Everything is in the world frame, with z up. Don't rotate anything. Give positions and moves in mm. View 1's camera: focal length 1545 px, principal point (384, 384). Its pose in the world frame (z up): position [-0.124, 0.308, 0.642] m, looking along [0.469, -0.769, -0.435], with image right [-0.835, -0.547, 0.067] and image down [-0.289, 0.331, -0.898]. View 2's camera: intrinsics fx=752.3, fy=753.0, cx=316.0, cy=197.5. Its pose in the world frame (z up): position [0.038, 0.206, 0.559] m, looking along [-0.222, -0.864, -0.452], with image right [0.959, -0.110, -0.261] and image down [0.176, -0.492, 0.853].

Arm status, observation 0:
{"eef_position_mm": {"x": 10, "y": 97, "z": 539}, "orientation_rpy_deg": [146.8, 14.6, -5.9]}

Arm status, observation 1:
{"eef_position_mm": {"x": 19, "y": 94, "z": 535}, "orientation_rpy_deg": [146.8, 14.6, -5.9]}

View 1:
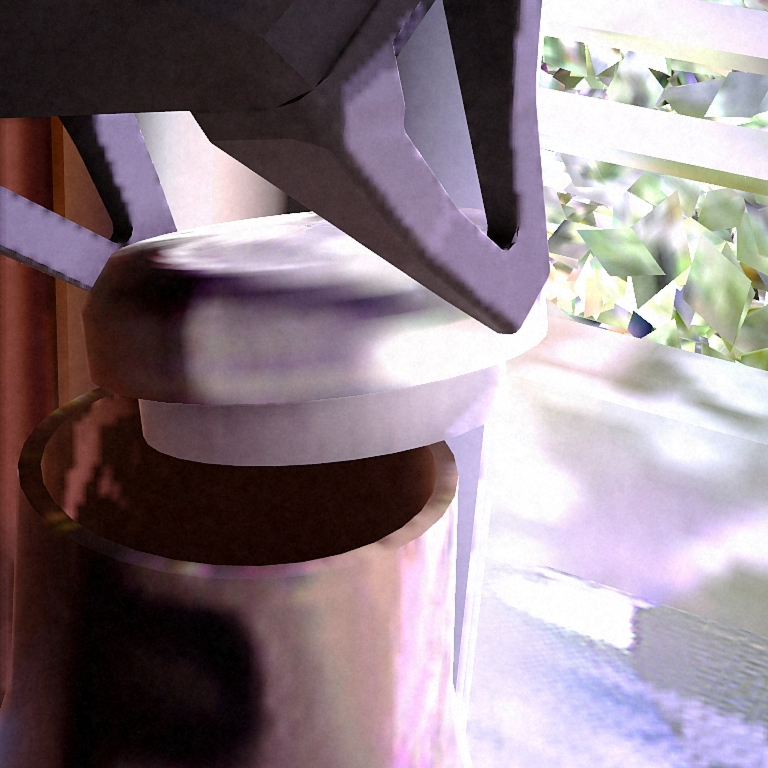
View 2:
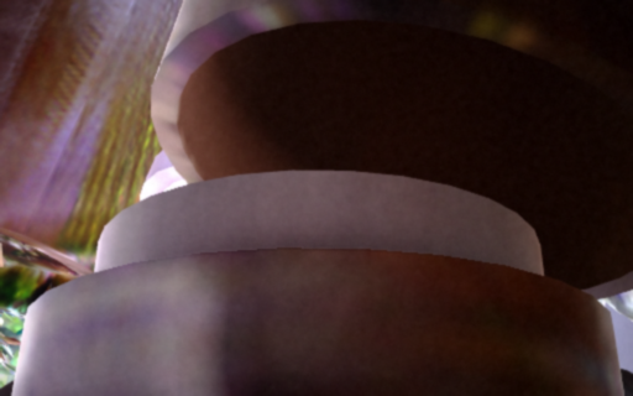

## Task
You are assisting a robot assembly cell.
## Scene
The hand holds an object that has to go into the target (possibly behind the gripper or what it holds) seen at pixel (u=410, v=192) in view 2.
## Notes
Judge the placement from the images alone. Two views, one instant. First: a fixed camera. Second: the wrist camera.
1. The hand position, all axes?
{"x": 19, "y": 94, "z": 535}

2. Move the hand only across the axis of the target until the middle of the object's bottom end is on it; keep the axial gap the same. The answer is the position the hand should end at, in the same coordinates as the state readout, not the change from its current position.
{"x": 31, "y": 103, "z": 535}
